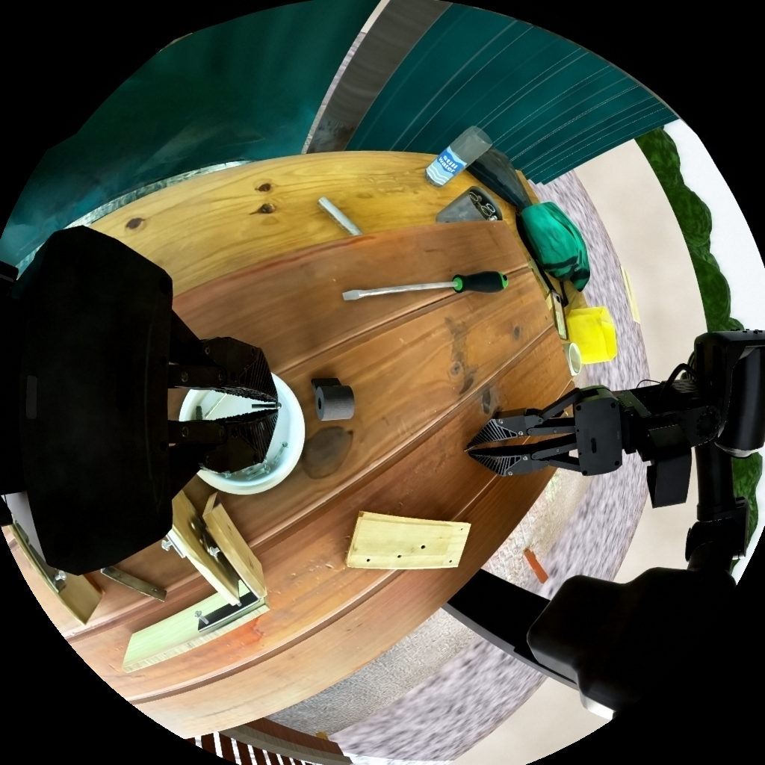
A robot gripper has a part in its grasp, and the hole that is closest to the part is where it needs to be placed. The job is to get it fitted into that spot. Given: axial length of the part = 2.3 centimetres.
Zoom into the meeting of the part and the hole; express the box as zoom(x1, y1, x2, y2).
zoom(230, 310, 360, 440)
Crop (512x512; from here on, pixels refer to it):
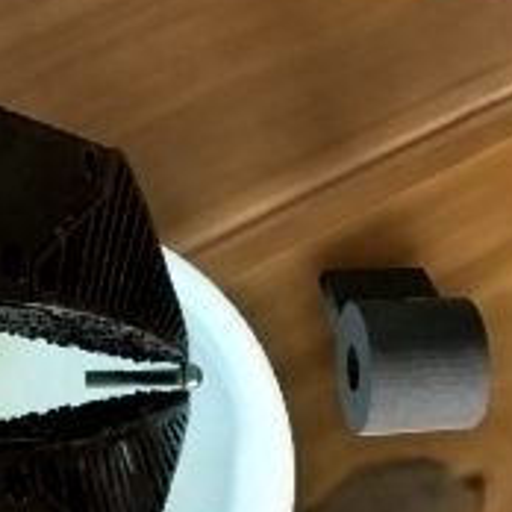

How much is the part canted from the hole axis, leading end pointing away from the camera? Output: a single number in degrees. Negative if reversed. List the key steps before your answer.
If it were straight, the part would be seen about 83° from end-on
It's seen about 96° from end-on
Its rear end leans 96 - 83 = 13° away from the camera, so its leading end points toward the camera
So: -13
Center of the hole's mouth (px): [352, 368]
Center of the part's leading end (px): [202, 375]
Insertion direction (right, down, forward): [0.89, -0.02, 0.46]
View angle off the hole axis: 75 degrees
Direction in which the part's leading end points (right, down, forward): [0.97, -0.03, 0.26]

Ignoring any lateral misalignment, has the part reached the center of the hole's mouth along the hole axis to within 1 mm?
No
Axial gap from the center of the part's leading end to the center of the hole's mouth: 31.7 mm
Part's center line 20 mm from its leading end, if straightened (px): [97, 380]
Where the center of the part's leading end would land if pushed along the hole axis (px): [363, 368]
